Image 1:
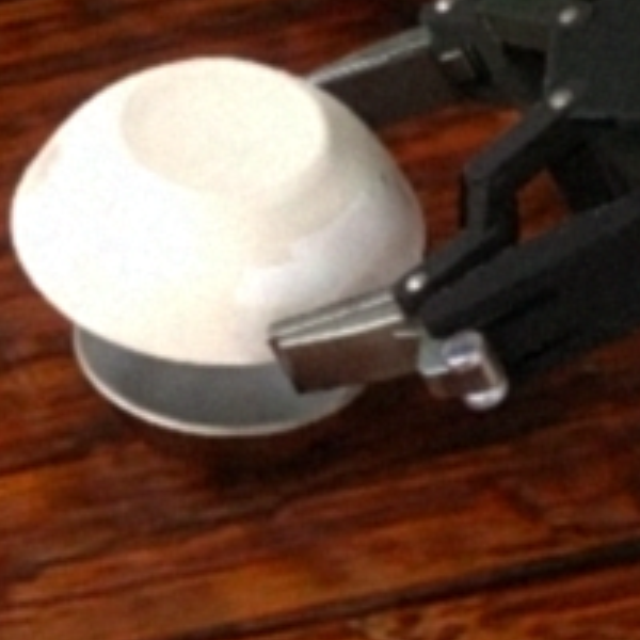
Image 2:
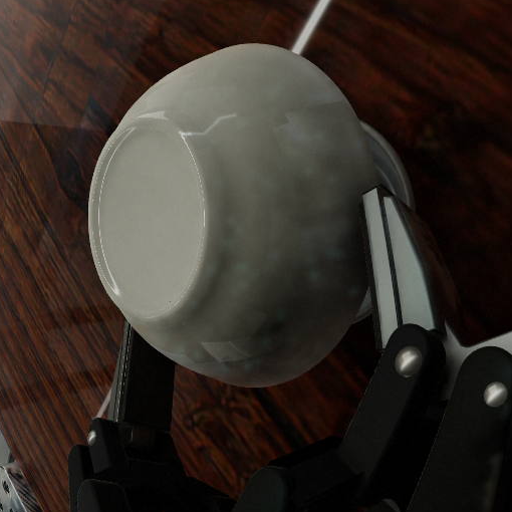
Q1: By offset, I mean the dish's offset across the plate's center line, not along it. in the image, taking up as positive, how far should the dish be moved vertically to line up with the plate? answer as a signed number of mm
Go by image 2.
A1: -1 mm
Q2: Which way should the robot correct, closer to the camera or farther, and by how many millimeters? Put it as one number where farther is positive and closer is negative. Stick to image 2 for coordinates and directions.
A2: -5 mm
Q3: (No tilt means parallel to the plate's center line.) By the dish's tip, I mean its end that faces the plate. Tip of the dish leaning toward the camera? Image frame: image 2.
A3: Yes
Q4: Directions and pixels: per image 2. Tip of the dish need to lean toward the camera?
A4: No
